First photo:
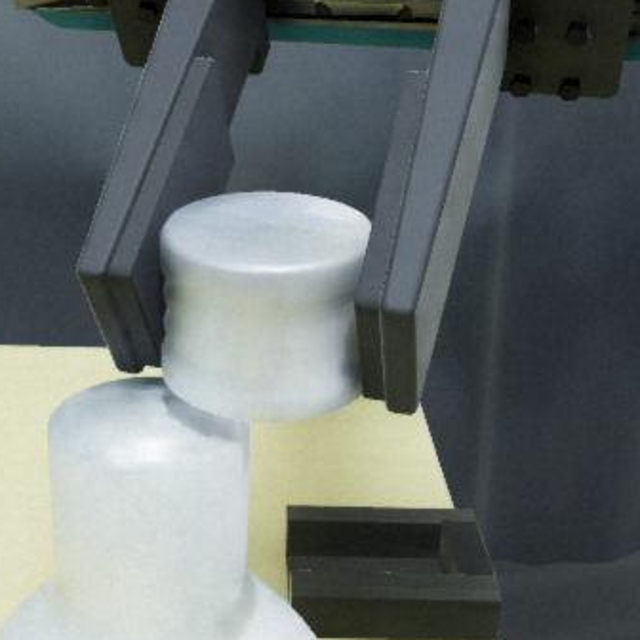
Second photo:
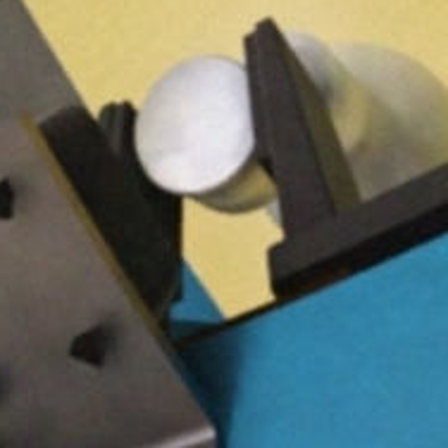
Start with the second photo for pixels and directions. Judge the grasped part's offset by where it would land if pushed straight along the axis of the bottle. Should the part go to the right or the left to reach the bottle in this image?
The right
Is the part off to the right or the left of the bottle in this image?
The left
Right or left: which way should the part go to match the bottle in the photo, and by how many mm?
Right, 8 mm
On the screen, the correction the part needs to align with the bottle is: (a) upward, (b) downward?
(a) upward
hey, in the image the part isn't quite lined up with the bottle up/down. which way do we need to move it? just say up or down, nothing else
up
